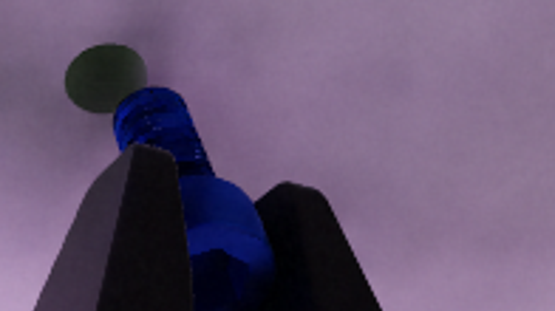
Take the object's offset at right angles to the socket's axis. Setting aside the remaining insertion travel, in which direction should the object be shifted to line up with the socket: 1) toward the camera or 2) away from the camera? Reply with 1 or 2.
1
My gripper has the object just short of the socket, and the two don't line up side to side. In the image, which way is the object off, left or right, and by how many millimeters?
Right, 3.5 mm
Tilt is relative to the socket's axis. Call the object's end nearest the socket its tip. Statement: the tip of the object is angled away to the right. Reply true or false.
false
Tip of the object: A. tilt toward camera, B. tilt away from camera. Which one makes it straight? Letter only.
A
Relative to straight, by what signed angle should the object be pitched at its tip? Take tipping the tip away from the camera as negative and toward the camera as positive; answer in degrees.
+2°
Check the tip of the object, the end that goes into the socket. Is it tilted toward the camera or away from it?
Away from it
